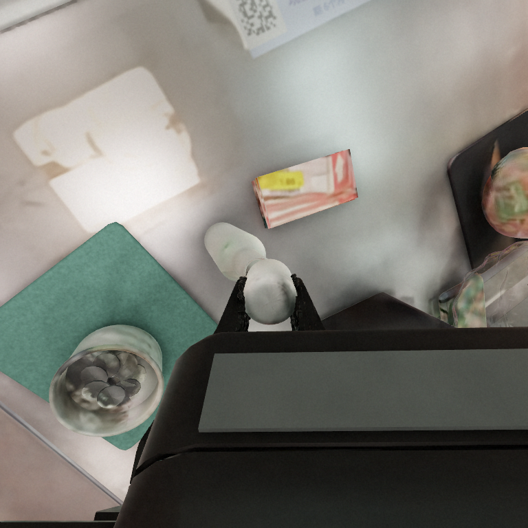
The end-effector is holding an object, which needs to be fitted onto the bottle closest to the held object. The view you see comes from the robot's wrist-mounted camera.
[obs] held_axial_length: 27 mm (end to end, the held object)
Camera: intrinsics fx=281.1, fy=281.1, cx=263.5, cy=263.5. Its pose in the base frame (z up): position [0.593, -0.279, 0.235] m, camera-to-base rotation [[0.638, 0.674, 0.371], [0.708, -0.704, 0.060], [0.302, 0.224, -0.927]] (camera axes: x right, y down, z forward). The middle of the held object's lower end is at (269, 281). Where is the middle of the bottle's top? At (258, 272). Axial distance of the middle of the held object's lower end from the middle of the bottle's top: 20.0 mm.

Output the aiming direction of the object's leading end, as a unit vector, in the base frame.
[0.19, 0.24, -0.95]
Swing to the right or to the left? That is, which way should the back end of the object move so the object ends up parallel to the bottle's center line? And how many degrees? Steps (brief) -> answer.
Leading end at (269, 281)
20 mm back along its center line: (269, 295)
If it were straight, that would be at (283, 294)
The difference has a component of 13.4 px to the left
At about 2.15 px/mm, that's 13.4 / 2.15 = 6.2 mm
Its back end leans asin(6.2 / 20) = 18° that way, so its leading end points to the right
Answer: 18° right
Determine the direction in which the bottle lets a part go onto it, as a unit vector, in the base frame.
[0.00, 0.00, -1.00]
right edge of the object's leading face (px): (292, 281)
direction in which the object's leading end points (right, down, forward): [0.01, -0.26, 0.97]
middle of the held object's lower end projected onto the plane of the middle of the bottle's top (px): (258, 271)
